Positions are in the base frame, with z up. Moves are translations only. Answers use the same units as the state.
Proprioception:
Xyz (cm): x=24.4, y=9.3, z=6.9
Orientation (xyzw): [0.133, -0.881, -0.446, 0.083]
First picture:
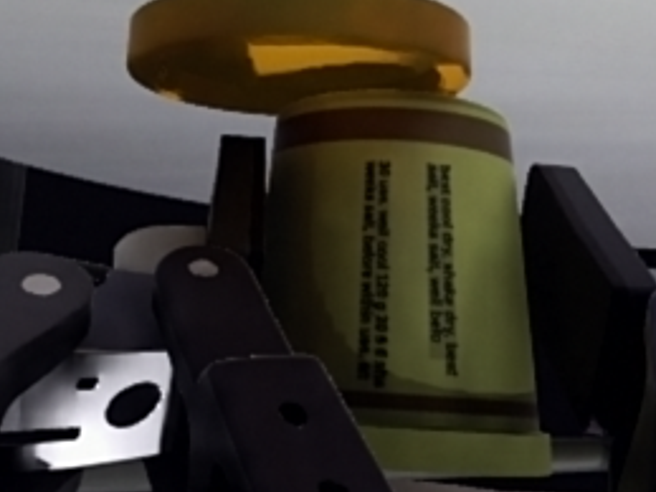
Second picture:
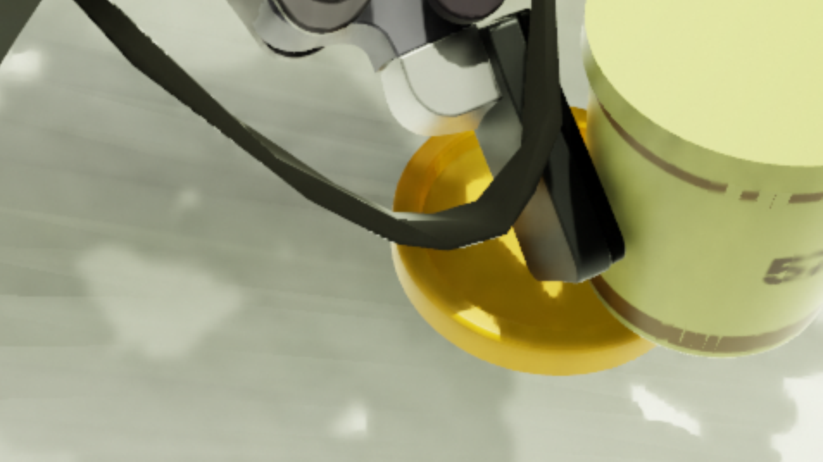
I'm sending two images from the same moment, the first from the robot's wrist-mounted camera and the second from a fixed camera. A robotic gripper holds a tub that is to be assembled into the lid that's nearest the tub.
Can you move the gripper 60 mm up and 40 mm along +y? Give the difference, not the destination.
x=0.0, y=4.0, z=6.0
